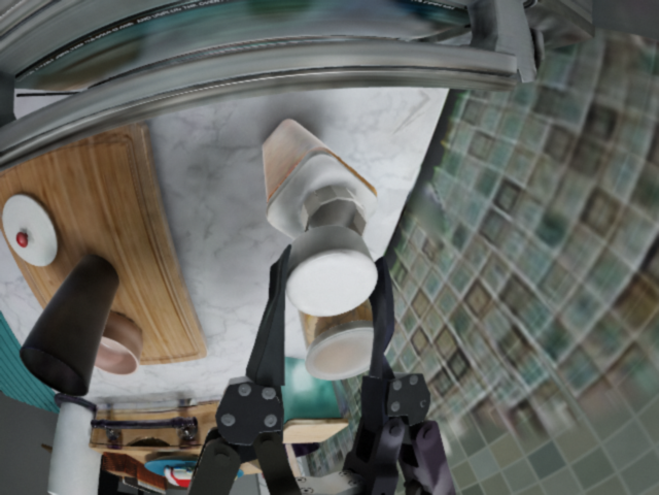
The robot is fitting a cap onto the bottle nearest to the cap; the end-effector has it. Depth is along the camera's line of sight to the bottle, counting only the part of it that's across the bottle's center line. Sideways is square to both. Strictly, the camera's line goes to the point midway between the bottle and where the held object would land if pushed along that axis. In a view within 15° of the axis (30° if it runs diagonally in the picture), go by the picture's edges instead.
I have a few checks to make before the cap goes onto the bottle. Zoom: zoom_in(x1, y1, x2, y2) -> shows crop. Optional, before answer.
zoom_in(250, 140, 430, 320)
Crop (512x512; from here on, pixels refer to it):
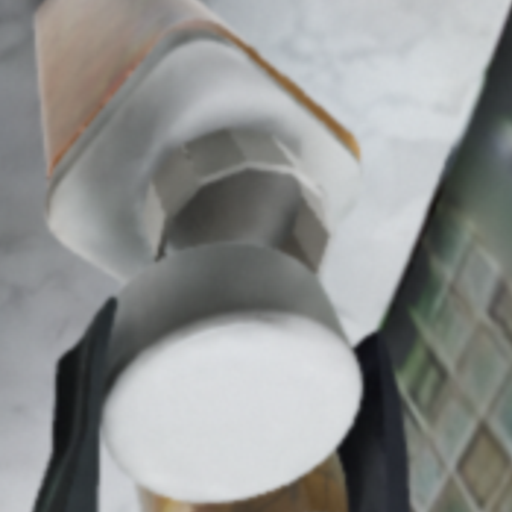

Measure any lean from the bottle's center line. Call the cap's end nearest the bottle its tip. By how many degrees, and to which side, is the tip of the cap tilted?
4° to the right

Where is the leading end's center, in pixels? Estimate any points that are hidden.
[213, 340]

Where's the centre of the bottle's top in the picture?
[248, 247]

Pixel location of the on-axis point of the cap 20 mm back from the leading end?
[236, 423]

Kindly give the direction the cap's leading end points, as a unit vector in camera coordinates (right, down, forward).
[-0.19, -0.61, 0.77]

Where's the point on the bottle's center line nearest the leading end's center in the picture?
[283, 313]

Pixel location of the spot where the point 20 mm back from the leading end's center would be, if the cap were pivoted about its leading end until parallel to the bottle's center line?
[243, 416]

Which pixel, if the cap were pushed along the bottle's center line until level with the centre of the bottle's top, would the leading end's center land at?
[187, 271]

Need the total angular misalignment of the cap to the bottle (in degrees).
5 degrees
